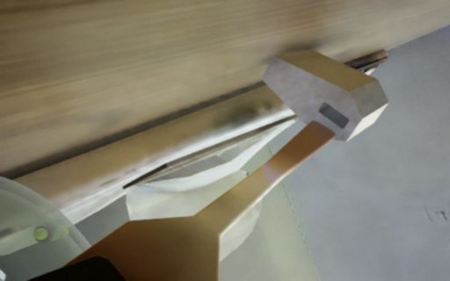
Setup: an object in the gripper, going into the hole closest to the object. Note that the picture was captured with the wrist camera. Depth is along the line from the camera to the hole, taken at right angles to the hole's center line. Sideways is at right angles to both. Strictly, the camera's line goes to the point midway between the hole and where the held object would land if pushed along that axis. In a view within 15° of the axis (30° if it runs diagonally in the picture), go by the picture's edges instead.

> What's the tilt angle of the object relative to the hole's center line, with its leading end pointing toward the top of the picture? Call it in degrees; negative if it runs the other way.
4

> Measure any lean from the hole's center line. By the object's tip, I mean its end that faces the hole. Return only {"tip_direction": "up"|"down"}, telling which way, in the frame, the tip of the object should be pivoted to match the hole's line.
{"tip_direction": "down"}

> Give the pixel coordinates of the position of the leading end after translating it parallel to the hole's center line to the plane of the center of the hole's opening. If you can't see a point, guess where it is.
[338, 120]

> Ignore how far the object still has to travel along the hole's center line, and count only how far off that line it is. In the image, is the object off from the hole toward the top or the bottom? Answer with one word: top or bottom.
bottom

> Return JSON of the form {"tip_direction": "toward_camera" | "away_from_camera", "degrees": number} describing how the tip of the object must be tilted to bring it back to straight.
{"tip_direction": "toward_camera", "degrees": 3}

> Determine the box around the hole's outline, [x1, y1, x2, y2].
[317, 101, 350, 129]

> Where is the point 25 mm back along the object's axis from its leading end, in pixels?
[305, 144]

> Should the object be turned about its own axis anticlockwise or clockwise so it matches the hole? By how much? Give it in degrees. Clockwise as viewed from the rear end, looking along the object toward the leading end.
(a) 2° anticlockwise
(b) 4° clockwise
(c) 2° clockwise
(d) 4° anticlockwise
b

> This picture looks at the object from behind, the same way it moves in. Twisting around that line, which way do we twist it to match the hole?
Clockwise.

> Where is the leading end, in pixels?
[324, 128]

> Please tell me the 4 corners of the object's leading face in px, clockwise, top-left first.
[314, 119], [337, 132], [333, 138], [311, 125]

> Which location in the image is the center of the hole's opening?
[333, 115]

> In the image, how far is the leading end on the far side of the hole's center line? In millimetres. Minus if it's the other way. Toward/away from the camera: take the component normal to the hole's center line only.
-0.9

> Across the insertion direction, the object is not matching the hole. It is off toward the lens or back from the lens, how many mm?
Toward the lens, 0.9 mm.

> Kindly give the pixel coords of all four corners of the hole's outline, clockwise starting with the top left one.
[323, 101], [350, 119], [343, 129], [317, 111]

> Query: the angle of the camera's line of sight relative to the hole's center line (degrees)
22

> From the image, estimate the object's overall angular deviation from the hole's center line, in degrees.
5
